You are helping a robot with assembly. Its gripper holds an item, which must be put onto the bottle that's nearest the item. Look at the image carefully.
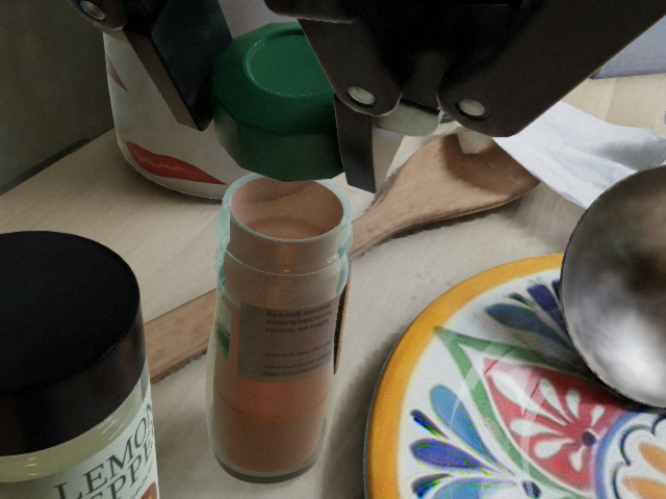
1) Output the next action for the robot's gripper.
Swing the item's upper end 6° right and 15° away from the camera, pivoting on its lower end. Move the item 1.1 mm left and 2.6 mm away from the camera. Then push it straight on.
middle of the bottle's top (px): [287, 203]
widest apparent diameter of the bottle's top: 130 px
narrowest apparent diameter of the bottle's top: 74 px
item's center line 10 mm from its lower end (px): [298, 87]
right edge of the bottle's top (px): [352, 209]
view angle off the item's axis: 47°
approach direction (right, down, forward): [-0.12, 0.78, 0.62]
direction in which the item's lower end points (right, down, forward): [-0.01, 0.59, 0.80]
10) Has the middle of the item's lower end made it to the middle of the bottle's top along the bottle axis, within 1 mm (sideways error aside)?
no
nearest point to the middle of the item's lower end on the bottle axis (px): [295, 114]
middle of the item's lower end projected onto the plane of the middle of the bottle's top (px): [291, 209]
